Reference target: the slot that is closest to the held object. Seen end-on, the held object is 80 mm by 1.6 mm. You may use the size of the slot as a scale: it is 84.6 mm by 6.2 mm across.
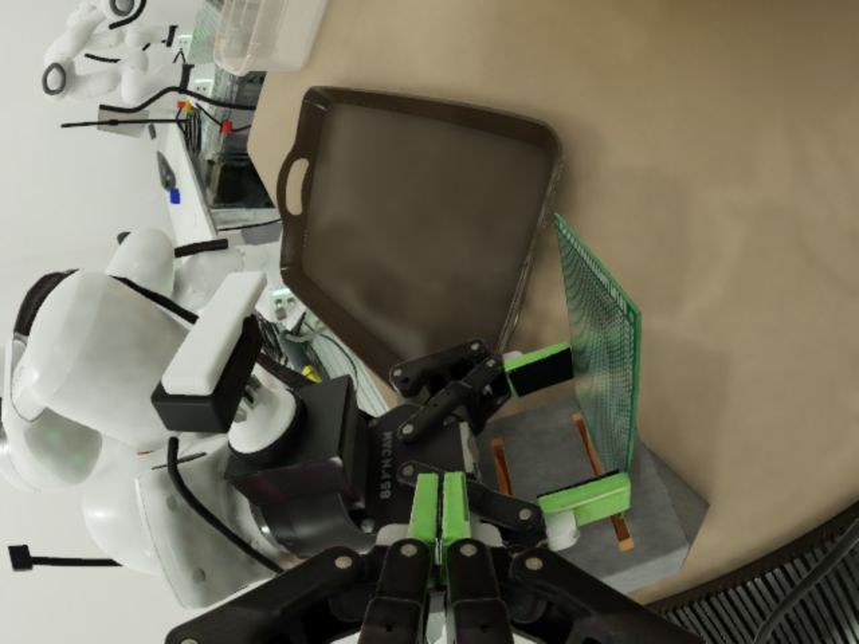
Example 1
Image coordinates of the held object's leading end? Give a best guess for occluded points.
[598, 455]
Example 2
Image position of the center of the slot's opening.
[601, 474]
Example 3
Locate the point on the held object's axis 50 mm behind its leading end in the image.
[598, 391]
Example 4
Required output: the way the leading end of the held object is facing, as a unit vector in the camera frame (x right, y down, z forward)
[0.28, 0.79, 0.54]
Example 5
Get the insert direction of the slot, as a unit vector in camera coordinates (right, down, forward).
[0.35, 0.77, 0.54]
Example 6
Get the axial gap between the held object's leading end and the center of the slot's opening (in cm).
1.4 cm
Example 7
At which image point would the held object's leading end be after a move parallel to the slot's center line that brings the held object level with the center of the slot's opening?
[599, 468]
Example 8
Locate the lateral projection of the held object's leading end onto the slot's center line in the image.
[599, 461]
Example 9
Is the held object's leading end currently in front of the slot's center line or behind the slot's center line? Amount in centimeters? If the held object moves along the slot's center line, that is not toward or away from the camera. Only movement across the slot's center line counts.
Behind, 0.4 cm
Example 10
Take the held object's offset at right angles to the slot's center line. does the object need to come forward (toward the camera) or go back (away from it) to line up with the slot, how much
forward, 4 mm
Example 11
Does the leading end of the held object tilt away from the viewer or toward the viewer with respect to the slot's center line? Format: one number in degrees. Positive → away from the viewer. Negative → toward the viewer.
-1.2
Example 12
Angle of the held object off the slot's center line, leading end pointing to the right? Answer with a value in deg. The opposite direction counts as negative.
-3.7
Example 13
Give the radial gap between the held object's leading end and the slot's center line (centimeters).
0.4 cm
